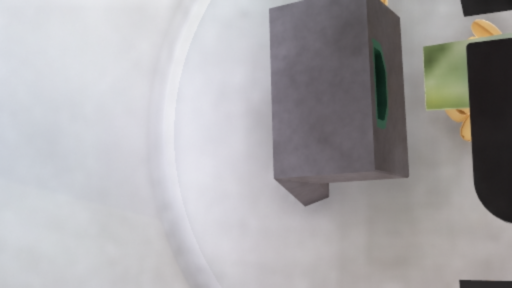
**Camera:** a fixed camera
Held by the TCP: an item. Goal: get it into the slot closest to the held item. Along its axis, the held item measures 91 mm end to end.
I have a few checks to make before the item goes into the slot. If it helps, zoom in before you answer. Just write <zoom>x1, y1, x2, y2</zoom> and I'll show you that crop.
<zoom>330, 10, 500, 180</zoom>
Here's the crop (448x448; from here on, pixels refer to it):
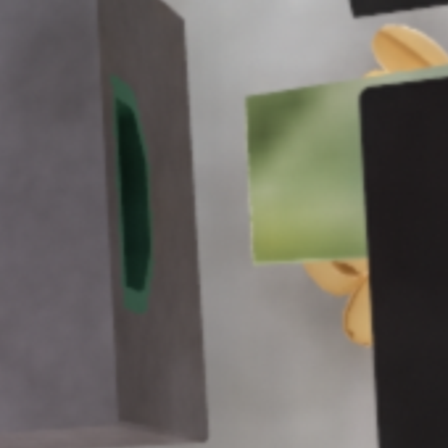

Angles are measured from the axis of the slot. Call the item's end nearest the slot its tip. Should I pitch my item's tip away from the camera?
Yes.

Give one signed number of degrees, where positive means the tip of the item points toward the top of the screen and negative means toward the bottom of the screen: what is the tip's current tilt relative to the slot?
3.4

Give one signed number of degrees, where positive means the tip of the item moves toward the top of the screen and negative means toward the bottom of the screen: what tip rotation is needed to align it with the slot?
-3.4

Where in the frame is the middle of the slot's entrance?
[134, 198]

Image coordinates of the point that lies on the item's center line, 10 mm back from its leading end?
[346, 174]

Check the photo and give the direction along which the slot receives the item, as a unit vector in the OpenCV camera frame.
[-0.85, 0.09, 0.52]

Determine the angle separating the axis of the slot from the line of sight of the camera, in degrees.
71.2°

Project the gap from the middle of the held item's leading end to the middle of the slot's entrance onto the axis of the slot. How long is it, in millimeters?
12.2 mm

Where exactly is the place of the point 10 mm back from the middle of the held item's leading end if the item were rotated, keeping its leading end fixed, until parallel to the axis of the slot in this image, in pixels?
[343, 169]

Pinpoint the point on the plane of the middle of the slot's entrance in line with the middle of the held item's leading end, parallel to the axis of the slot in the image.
[134, 200]
